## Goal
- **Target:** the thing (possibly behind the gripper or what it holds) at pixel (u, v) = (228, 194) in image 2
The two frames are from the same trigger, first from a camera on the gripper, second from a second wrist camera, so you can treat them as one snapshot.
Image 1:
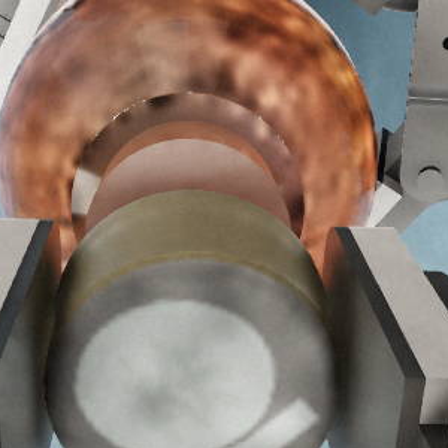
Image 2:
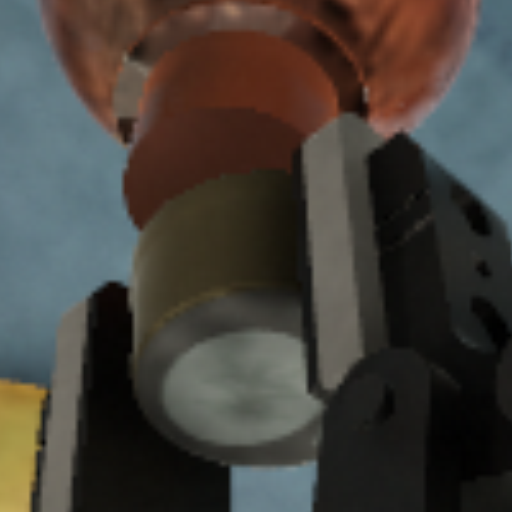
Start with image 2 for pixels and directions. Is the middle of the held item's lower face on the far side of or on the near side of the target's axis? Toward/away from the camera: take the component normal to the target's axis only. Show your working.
Image 2: leading end at (266, 271), target at (228, 194)
Image 1: leading end at (191, 318), target at (188, 243)
Let g be the gap along the axis, d the offset away from image 2's camera, and s the offset to the right in image 2
s ≈ 5.3 mm
In image 2 it looks 8.1 mm out along the axis: 0.61 g + 0.79 d - 0.02 s = 8.1
In image 1 it looks 0.1 mm across the axis (right is positive): -0.78 d + 0.62 s = 0.1
Solving: g = 8.2 mm, d = 4.1 mm
Final answer: far side

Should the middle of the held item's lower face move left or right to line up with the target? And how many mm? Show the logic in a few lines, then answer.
Leading end at (266, 271), target at (228, 194)
Gap along the axis ≈ 8.2 mm
Pushed straight on, it lands at (270, 227)
Its miss has a component of 45.4 px right
Scale that way ≈ 8.52 px/mm
Offset = 45.4 / 8.52 = 5.3 mm
Final answer: left, 5.3 mm

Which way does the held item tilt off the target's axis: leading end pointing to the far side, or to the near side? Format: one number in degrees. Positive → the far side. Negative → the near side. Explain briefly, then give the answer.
Leading end at (266, 271)
10 mm back along its center line: (268, 334)
If it were straight, that would be at (260, 329)
The difference has a component of 4.2 px to the far side
At about 6.73 px/mm, that's 4.2 / 6.73 = 0.6 mm
Its back end leans asin(0.6 / 10) = 3° that way, so its leading end points to the near side
Final answer: -3
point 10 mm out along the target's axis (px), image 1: (188, 266)
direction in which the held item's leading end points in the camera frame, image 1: [-0.04, -0.43, 0.90]
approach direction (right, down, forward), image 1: [-0.03, -0.33, 0.94]
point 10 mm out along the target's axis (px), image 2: (221, 248)
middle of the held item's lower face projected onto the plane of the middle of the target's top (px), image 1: (190, 297)

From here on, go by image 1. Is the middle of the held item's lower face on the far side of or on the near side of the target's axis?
far side

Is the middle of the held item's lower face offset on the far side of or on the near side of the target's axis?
far side
